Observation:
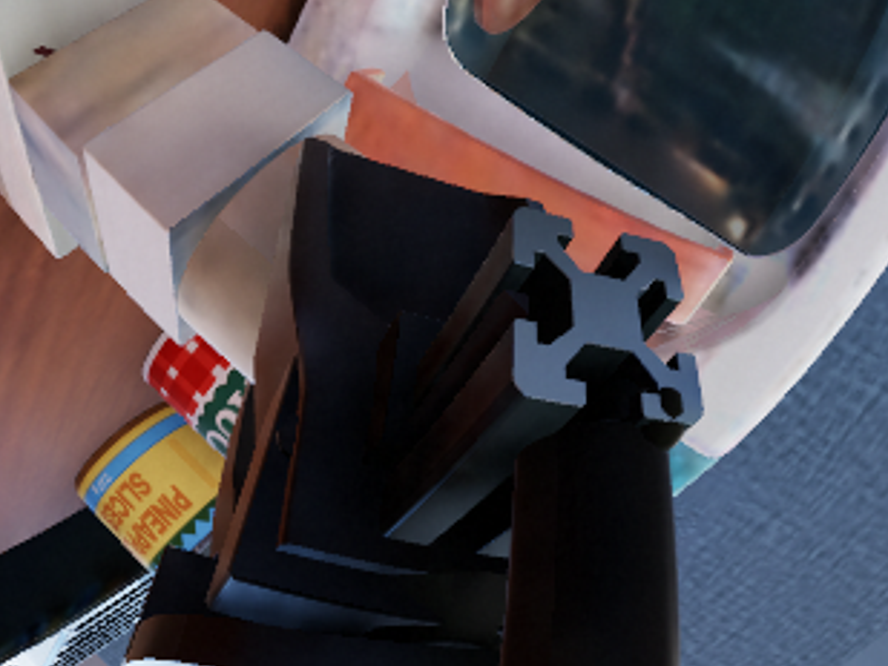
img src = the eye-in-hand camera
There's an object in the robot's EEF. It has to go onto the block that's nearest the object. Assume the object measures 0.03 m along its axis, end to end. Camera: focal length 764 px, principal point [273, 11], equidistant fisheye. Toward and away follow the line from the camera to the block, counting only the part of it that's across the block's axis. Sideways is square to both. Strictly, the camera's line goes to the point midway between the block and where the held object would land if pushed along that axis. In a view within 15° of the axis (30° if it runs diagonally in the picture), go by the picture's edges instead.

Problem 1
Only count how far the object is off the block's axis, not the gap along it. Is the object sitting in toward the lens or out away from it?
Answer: in
